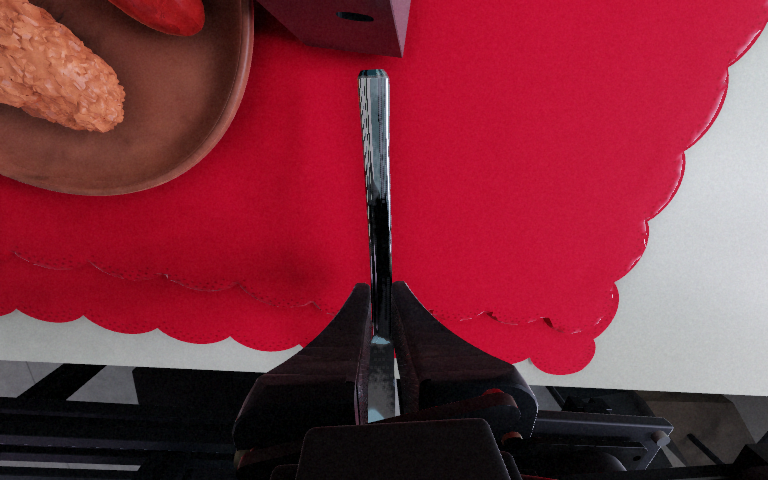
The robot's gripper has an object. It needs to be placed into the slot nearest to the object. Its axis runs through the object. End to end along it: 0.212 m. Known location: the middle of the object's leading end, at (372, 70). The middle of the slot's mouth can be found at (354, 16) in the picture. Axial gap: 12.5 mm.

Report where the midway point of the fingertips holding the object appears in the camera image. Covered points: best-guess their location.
(381, 300)

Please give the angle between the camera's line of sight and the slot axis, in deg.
71 deg

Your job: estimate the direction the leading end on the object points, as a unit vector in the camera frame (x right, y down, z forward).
[-0.02, -0.92, -0.39]

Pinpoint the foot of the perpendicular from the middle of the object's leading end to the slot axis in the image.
(350, 64)

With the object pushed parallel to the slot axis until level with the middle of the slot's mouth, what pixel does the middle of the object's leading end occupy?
(377, 23)

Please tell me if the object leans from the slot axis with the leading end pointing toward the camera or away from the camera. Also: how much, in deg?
Toward, 3 deg

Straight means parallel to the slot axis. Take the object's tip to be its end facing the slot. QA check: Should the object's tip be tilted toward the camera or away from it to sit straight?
The tip should be tilted 3° away from the camera.

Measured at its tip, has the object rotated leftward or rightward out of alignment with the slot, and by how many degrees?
Leftward, 10°

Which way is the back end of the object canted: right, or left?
It's canted right.
